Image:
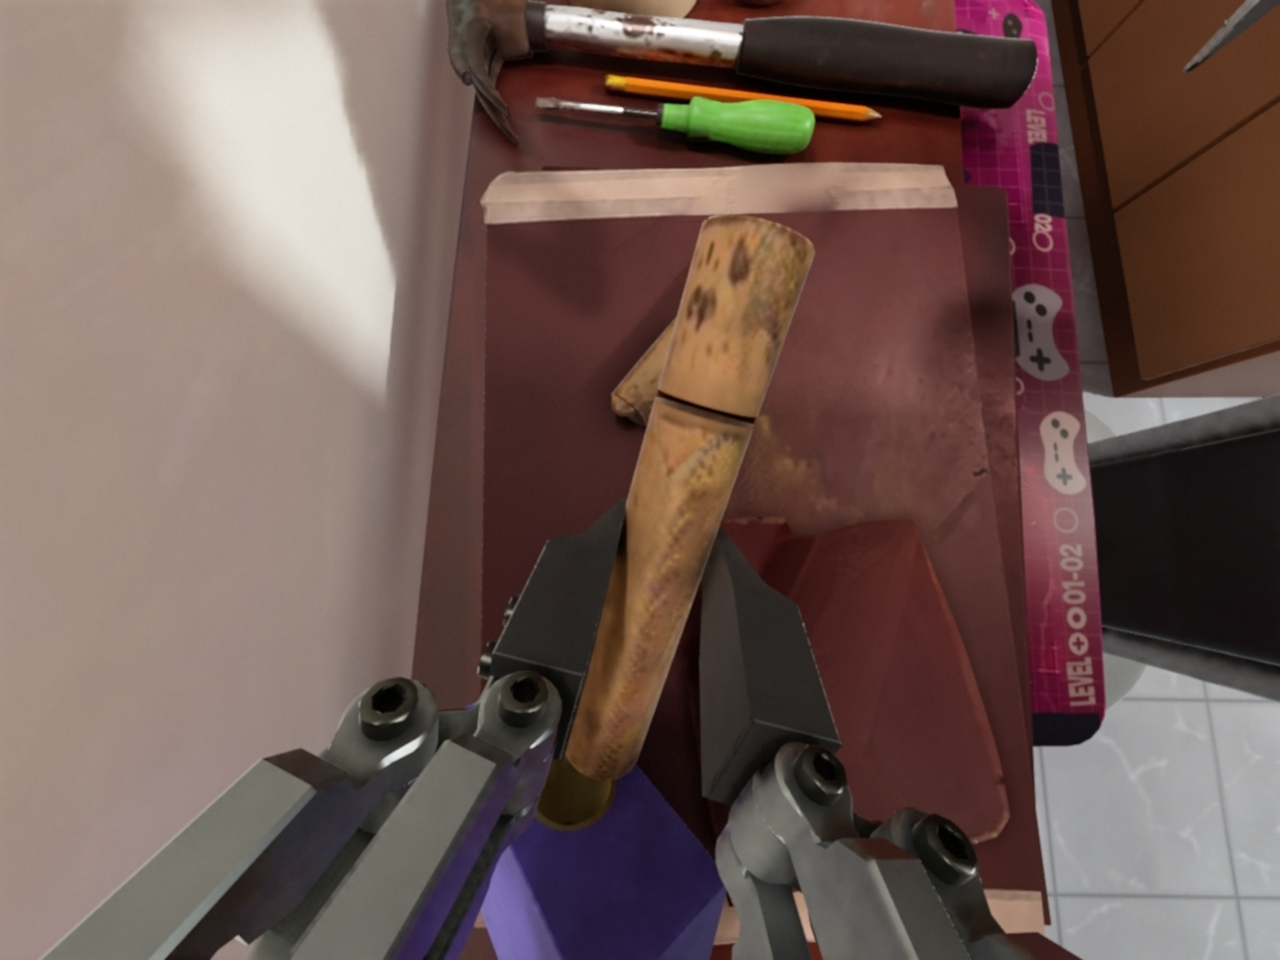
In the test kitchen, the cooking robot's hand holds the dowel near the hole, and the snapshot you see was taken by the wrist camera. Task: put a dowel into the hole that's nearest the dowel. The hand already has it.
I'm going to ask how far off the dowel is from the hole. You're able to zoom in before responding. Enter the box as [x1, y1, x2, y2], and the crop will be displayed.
[350, 440, 860, 950]
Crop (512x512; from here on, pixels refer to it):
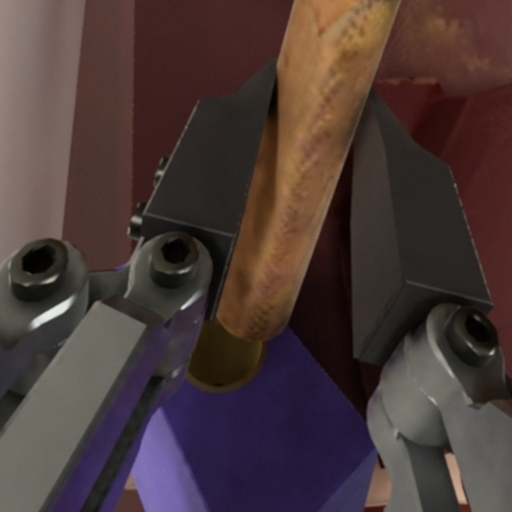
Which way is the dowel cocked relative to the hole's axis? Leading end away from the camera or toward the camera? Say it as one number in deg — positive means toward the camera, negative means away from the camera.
-1
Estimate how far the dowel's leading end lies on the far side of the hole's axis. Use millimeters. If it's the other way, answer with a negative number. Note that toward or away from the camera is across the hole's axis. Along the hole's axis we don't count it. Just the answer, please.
-1
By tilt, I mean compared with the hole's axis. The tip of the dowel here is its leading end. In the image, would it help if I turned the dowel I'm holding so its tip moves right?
Yes
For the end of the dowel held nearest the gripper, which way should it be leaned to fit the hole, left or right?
left
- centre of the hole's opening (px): (222, 343)
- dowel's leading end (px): (252, 304)
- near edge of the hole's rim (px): (216, 386)
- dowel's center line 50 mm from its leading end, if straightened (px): (268, 159)
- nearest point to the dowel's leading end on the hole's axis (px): (225, 299)
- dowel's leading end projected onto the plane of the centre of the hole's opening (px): (247, 349)
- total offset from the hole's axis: 8 mm
